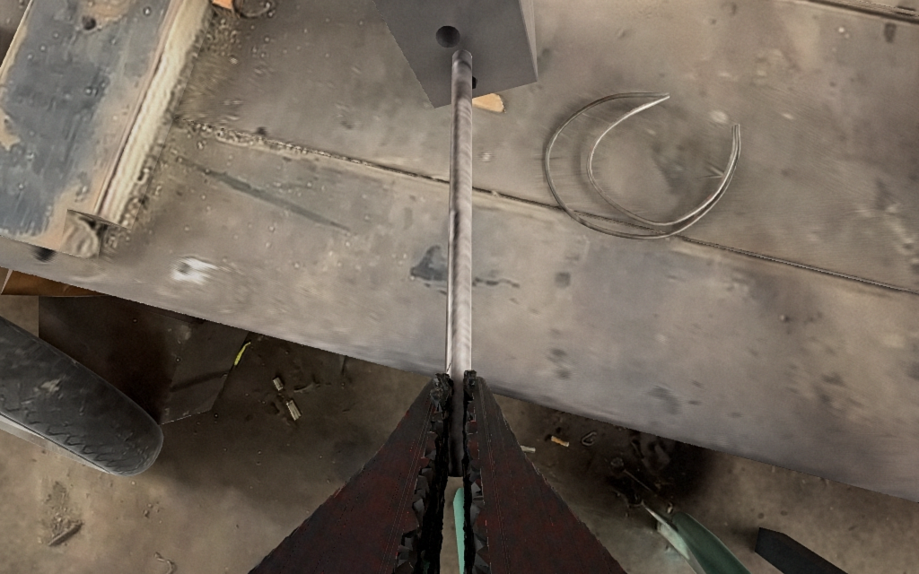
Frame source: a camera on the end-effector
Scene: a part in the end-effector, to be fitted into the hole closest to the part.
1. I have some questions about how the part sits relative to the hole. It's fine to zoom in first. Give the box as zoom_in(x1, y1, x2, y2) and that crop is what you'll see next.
zoom_in(370, 0, 520, 150)
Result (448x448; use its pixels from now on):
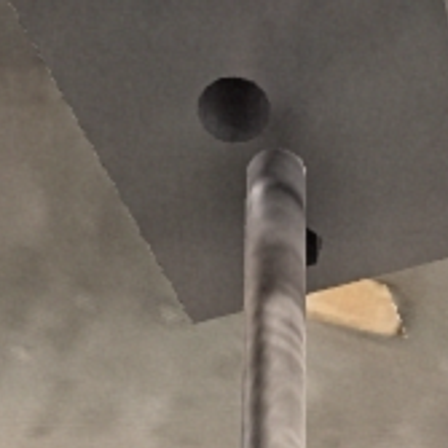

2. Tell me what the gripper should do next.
Shift the part 4.9 mm left and 4.6 mm towards the camera. Then slide it straight in.
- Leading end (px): (276, 174)
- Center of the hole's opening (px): (234, 110)
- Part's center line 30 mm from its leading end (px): (273, 386)
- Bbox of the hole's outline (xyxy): [197, 77, 271, 142]
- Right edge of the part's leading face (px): (306, 175)
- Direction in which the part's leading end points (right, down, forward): [0.01, -0.94, 0.34]
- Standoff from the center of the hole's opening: 3.9 mm
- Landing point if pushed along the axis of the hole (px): (276, 148)
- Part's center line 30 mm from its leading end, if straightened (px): (273, 391)
